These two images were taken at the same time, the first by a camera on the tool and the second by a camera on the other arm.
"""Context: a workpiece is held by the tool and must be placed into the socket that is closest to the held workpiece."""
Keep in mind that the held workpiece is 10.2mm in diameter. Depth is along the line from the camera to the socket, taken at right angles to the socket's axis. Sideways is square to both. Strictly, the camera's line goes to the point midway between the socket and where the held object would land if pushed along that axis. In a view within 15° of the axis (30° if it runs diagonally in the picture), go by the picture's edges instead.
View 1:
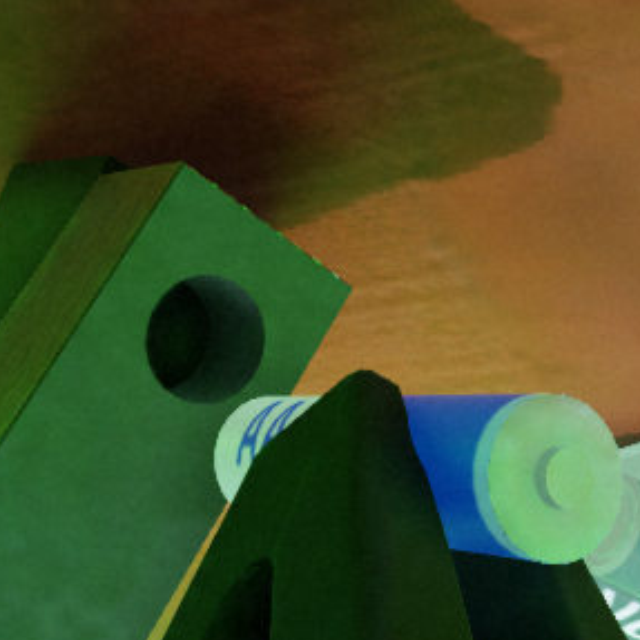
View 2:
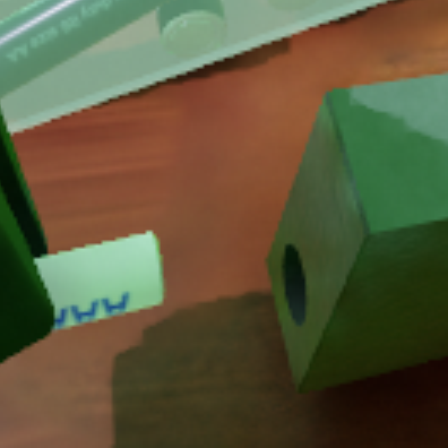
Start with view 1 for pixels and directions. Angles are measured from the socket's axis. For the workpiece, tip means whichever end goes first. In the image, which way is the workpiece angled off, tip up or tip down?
Tip down
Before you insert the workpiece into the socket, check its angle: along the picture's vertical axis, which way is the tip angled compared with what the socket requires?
Down
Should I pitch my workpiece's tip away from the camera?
Yes.
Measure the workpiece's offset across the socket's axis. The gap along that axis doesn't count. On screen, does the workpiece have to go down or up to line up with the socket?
Up
